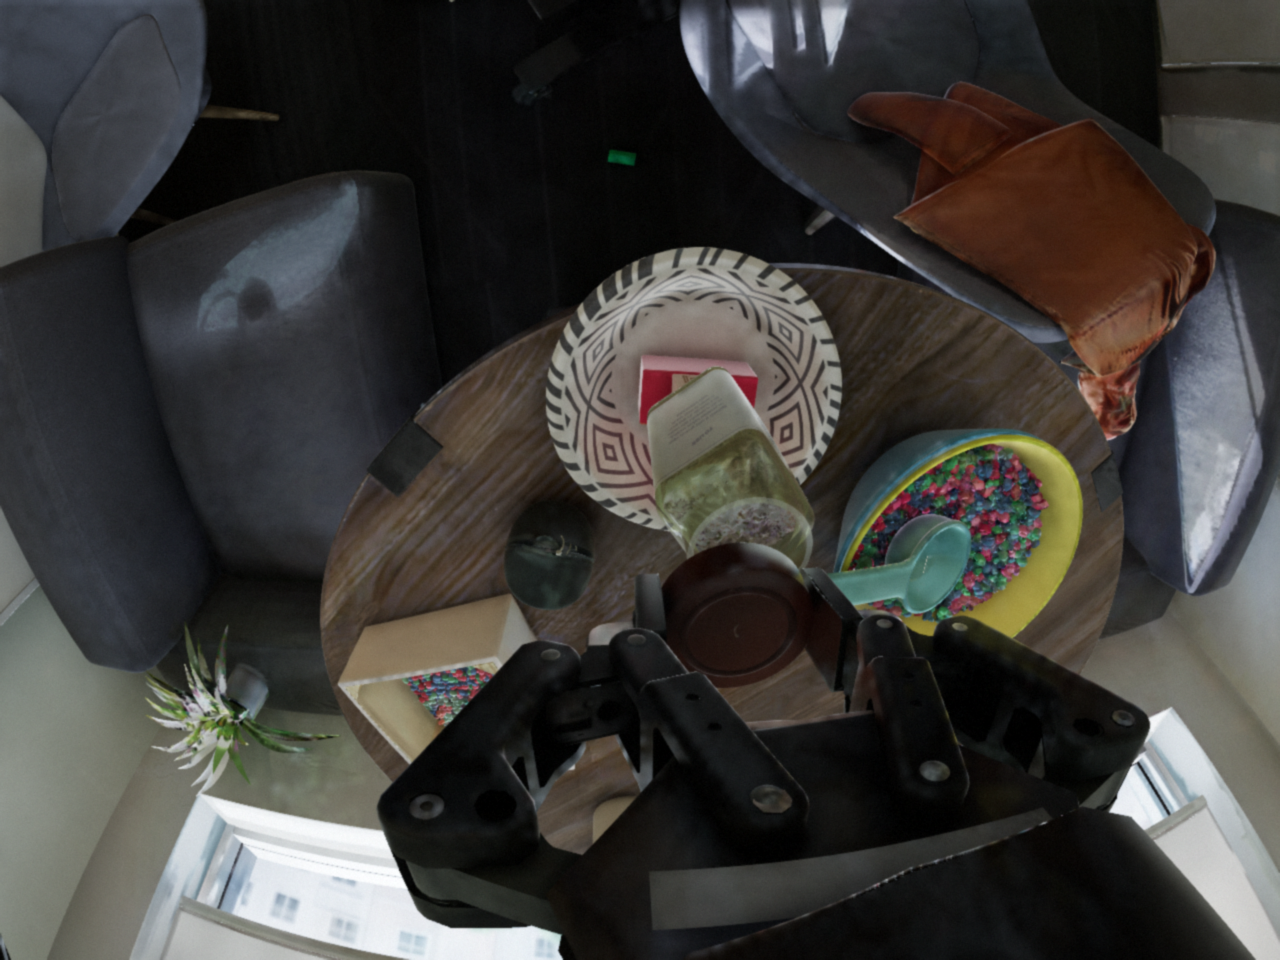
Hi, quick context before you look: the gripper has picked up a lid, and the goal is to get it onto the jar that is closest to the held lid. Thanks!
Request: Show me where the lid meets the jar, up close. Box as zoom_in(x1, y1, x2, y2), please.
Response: zoom_in(550, 420, 890, 760)
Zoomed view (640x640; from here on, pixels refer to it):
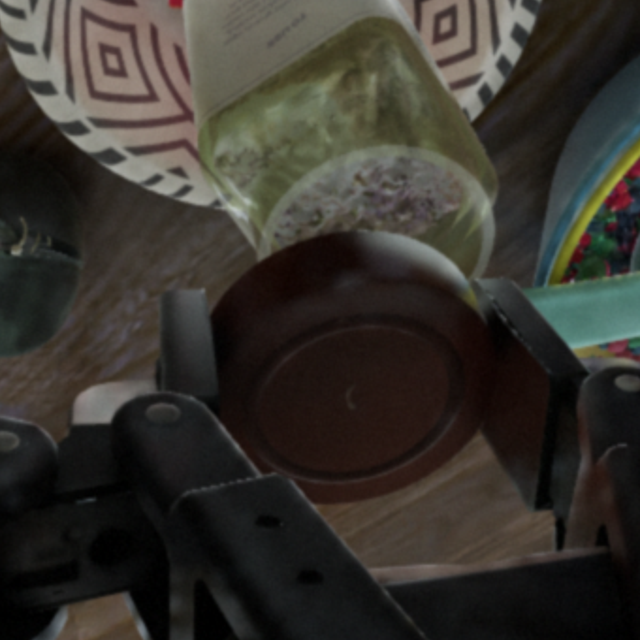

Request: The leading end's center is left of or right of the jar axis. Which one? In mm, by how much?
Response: 9.9 mm left

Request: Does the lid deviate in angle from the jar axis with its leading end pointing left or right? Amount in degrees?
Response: 1 deg left

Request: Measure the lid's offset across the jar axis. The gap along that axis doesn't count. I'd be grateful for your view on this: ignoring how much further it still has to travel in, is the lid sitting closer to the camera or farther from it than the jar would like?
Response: farther

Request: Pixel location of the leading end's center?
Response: [340, 350]

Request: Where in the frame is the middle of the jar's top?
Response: [378, 250]

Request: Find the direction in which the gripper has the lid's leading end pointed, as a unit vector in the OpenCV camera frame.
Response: [-0.04, -0.46, 0.89]

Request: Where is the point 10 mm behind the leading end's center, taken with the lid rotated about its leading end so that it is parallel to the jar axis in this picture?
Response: [351, 394]

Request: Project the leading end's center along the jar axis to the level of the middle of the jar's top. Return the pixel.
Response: [330, 308]

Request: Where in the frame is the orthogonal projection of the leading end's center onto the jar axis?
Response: [391, 291]
